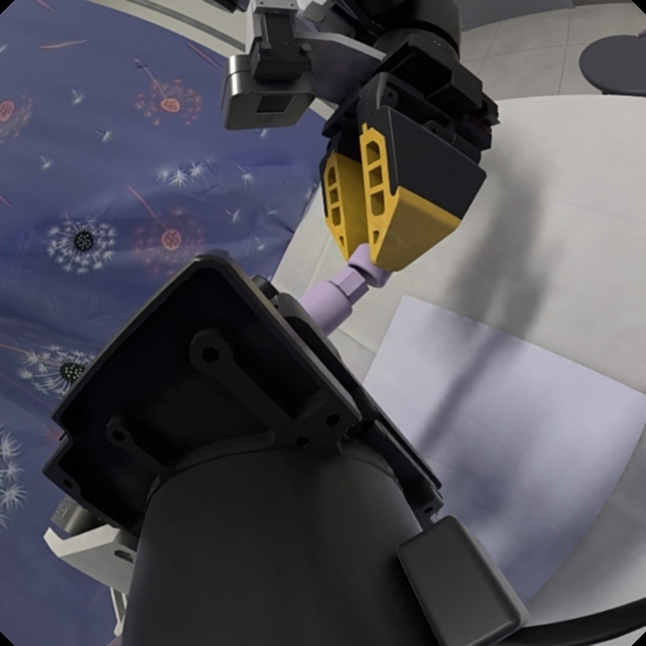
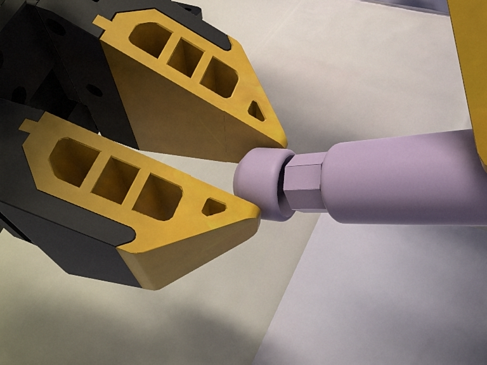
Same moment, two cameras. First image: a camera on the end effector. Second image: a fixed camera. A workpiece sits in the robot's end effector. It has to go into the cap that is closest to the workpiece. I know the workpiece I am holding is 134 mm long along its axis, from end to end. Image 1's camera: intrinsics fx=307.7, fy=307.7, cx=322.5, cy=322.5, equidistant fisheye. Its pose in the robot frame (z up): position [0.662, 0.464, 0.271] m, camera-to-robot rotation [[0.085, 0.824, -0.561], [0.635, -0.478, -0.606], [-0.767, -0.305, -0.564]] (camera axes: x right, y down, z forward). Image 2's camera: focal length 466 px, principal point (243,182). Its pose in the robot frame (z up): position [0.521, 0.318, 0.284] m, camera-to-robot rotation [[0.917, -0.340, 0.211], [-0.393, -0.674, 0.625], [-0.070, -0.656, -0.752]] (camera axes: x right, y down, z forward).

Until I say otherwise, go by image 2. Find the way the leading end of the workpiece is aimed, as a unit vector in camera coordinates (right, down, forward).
[-0.77, 0.04, 0.64]
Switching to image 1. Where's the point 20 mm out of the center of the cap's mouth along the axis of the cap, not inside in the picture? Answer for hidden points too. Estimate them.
(340,309)
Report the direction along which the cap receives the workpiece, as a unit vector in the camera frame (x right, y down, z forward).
[0.58, -0.81, 0.09]
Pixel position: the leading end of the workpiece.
(356,279)
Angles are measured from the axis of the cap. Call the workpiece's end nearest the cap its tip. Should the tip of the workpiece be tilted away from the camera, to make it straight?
No
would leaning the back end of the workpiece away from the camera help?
yes
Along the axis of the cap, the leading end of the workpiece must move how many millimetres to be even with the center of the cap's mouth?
3.7 mm
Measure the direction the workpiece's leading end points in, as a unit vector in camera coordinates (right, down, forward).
[0.72, -0.67, 0.18]
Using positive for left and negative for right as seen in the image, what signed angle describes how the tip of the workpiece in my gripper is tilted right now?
-12°
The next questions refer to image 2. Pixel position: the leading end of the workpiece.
(299,183)
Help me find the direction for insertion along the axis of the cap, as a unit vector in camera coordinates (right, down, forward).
[-0.87, -0.08, 0.48]
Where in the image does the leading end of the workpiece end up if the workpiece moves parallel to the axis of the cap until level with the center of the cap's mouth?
(287,182)
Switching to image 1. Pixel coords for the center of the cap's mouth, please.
(364,276)
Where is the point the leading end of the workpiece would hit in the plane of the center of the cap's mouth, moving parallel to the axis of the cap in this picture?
(360,273)
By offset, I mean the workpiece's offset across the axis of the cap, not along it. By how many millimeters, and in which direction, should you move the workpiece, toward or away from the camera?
0.6 mm away from the camera
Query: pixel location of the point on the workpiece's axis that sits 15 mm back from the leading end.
(334,299)
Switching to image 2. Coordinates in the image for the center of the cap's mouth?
(290,186)
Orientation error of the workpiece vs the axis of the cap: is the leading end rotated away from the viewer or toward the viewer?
Away
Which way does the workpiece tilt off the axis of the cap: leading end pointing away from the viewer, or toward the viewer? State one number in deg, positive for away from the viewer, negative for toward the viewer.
11
